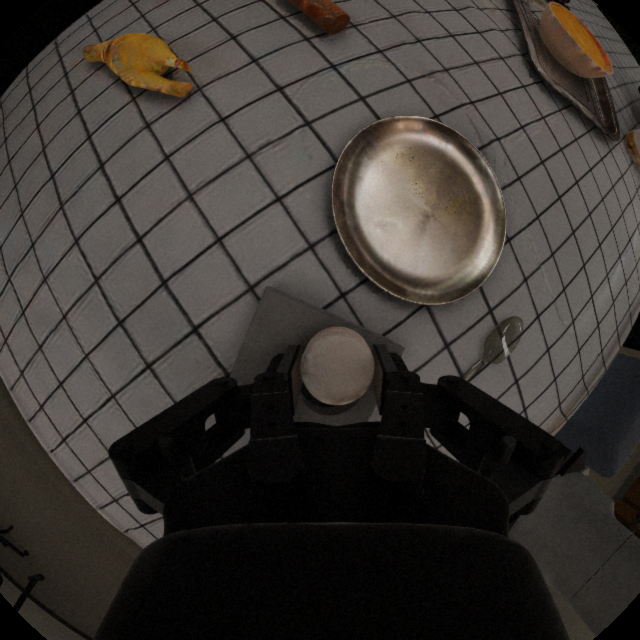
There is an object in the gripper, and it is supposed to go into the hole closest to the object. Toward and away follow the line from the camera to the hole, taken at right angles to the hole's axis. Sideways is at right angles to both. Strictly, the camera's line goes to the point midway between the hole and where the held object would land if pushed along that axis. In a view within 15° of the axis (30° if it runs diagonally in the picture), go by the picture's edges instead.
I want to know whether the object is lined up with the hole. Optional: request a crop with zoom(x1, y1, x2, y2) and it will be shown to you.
zoom(220, 230, 450, 460)
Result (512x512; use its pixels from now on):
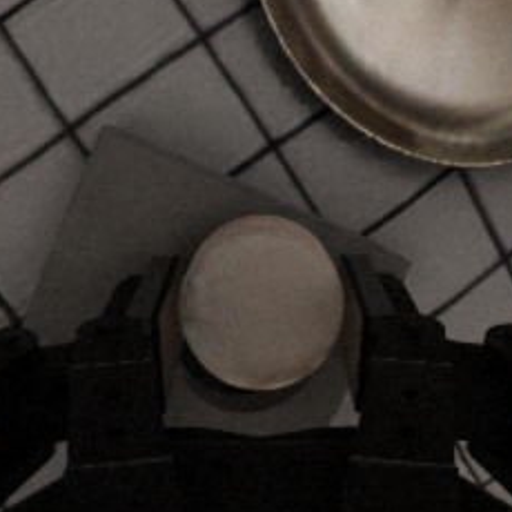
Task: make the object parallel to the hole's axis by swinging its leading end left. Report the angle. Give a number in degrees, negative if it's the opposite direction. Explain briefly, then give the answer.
Leading end at (261, 291)
20 mm back along its center line: (261, 315)
If it were straight, that would be at (275, 316)
The difference has a component of 12.3 px left
At about 4.51 px/mm, that's 12.3 / 4.51 = 2.7 mm
Its rear end leans asin(2.7 / 20) = 8° that way, so its leading end points right
Answer: 8
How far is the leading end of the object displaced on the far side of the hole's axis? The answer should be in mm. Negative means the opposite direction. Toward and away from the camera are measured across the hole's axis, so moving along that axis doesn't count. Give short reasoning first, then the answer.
Leading end at (261, 291), hole at (249, 342)
Gap along the axis ≈ 7.8 mm
Pushed straight in, it lands at (256, 283)
Its miss has a component of 50.6 px toward the camera
Scale that way ≈ 3.51 px/mm
Offset = 50.6 / 3.51 = 14.4 mm
Answer: -14.4
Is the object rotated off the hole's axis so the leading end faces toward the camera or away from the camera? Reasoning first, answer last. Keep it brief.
If it were straight, the object would be seen about 19° from end-on
It's seen about 15° from end-on
Its rear end leans 19 - 15 = 4° toward the camera, so its leading end points away from the camera
Answer: Away
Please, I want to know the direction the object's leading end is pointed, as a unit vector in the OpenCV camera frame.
[0.06, -0.12, 0.99]
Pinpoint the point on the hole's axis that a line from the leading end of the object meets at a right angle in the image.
(253, 352)
